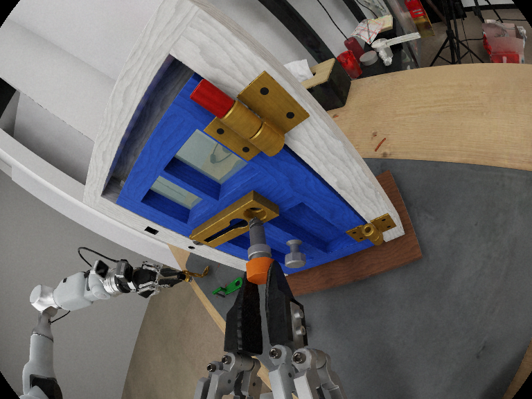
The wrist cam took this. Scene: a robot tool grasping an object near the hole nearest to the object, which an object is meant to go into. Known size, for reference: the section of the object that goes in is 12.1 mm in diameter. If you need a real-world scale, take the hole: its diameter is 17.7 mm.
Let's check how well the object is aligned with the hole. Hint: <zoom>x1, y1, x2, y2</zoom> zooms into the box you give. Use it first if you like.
<zoom>200, 170, 300, 270</zoom>
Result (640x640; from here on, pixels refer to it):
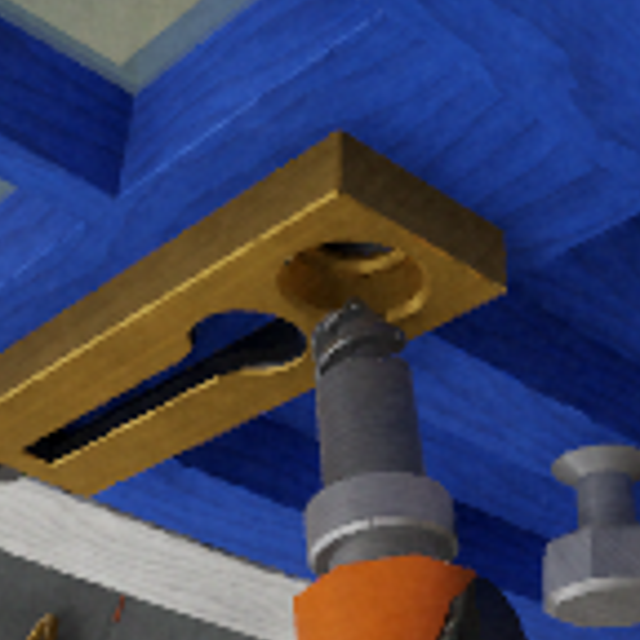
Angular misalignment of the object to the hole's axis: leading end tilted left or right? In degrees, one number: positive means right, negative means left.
-6
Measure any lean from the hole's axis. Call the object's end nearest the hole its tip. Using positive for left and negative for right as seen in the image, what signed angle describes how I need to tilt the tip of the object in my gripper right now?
-6°
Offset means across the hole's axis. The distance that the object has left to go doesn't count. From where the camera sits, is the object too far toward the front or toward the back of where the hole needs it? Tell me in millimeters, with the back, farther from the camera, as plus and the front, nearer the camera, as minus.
+1.9 mm
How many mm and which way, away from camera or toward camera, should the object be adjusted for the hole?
1.9 mm toward the camera.
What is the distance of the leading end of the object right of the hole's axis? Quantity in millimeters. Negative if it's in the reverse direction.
+0.2
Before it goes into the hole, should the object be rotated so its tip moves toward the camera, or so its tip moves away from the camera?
It should be rotated so its tip moves toward the camera.
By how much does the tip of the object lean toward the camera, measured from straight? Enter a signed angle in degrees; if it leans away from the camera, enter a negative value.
-7°
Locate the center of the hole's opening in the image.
(353, 282)
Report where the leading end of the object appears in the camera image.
(354, 300)
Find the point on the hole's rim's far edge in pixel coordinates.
(352, 319)
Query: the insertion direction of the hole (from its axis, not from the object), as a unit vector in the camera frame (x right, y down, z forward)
[0.00, -0.80, 0.61]
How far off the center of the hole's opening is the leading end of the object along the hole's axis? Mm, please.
1.5 mm
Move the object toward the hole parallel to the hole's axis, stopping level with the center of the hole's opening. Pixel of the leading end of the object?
(354, 290)
